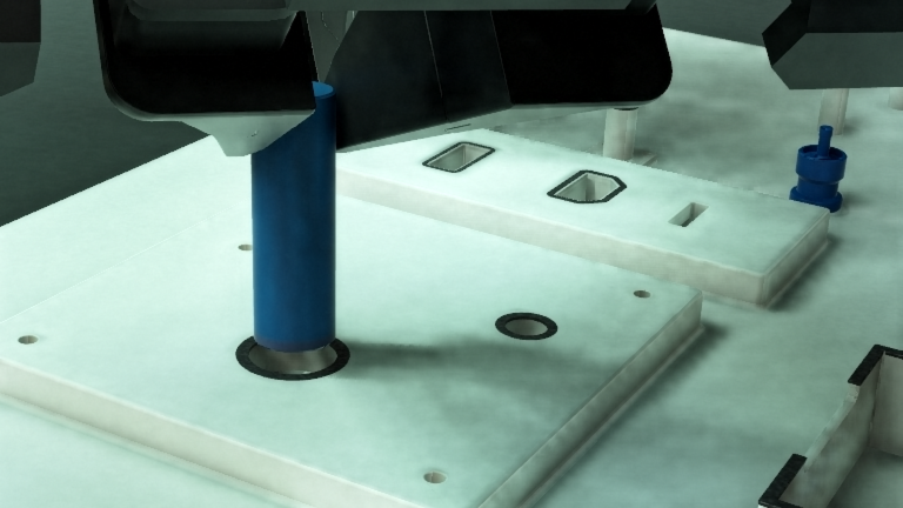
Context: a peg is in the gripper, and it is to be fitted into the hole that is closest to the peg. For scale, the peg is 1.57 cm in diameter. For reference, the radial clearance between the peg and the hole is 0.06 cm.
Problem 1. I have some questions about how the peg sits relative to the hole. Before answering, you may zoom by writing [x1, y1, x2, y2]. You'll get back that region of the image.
[110, 50, 500, 440]
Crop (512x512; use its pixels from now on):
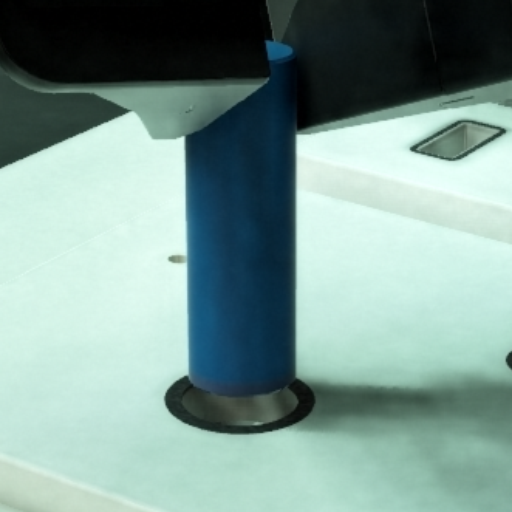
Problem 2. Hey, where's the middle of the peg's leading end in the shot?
(242, 378)
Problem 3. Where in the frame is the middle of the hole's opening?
(240, 398)
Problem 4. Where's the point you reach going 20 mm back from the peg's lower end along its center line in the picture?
(241, 248)
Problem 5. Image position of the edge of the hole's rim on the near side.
(239, 426)
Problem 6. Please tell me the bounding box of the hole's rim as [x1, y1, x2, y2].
[181, 372, 298, 425]
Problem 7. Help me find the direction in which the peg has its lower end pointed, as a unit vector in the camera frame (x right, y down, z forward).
[-0.02, 0.95, 0.32]
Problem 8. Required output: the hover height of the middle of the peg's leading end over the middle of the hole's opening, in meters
0.0033
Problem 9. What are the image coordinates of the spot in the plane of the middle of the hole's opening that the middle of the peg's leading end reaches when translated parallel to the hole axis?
(242, 398)
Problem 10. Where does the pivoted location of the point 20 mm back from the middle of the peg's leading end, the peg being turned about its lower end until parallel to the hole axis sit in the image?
(244, 253)
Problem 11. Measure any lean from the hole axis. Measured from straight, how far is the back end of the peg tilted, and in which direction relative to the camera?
5°, away from the camera
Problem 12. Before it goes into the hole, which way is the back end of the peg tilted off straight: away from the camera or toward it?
The back end is tilted 5° away from the camera.
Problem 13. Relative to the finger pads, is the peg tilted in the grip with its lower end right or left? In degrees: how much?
2° right
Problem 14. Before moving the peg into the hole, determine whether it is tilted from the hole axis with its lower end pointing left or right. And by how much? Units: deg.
1° right
